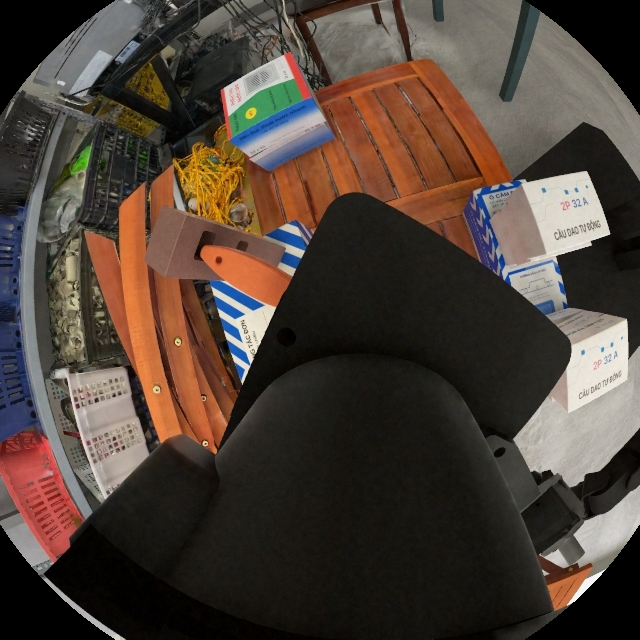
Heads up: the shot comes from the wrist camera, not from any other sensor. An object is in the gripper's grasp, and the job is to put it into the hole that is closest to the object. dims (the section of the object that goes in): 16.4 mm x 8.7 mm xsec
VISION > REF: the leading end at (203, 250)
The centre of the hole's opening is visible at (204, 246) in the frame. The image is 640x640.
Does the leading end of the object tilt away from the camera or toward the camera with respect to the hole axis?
toward

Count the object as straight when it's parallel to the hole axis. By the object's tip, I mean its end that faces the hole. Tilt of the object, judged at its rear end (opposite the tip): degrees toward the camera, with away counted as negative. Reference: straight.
-15°

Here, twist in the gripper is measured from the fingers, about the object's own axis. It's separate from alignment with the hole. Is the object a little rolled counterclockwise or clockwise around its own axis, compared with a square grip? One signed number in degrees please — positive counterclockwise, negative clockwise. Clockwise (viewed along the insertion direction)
0

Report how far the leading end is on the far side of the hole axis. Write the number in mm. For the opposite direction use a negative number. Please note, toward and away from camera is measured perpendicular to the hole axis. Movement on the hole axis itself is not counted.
-2

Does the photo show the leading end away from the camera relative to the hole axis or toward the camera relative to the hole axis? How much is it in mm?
2 mm toward

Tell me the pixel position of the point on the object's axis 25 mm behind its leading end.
(233, 265)

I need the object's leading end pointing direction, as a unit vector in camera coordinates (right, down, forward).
[-0.88, -0.47, 0.02]

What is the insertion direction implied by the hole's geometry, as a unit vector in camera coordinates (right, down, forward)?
[-0.83, -0.48, 0.27]

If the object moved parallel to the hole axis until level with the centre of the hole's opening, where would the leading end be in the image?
(200, 248)

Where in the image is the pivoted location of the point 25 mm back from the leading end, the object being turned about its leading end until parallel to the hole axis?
(228, 264)

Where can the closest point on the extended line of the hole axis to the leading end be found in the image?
(207, 247)
